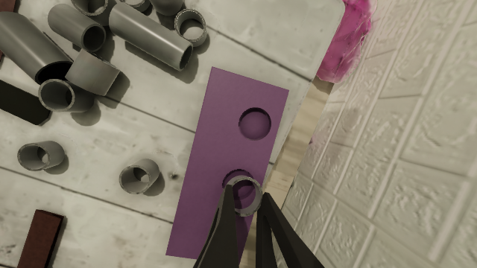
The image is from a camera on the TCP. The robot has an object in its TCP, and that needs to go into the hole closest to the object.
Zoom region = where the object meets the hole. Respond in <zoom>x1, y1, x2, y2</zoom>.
<zoom>200, 160, 300, 260</zoom>
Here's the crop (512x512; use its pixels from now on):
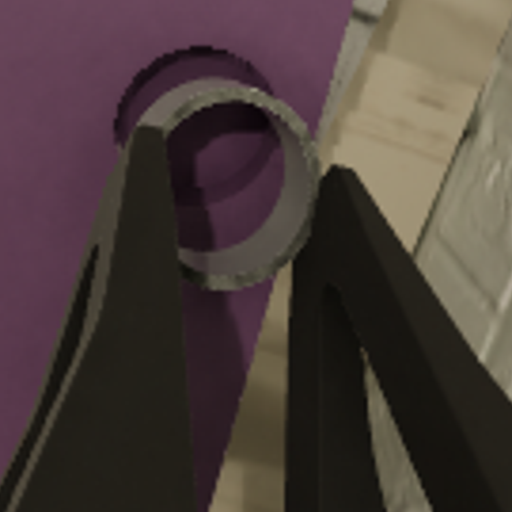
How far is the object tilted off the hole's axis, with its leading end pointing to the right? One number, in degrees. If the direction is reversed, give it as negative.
-10.4
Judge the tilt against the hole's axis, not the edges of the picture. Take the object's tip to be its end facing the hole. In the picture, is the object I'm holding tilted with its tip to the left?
Yes
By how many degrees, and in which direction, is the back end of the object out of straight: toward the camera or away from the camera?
10.2°, toward the camera
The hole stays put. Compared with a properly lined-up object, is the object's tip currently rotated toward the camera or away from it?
The tip is rotated 10.2° away from the camera.
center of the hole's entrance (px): [197, 127]
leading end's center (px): [211, 170]
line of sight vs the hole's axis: 24.0°
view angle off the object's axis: 19.4°
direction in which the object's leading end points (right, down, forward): [-0.24, 0.10, 0.96]
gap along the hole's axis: 1.61 cm
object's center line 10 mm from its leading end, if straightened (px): [221, 202]
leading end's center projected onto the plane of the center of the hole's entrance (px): [198, 127]
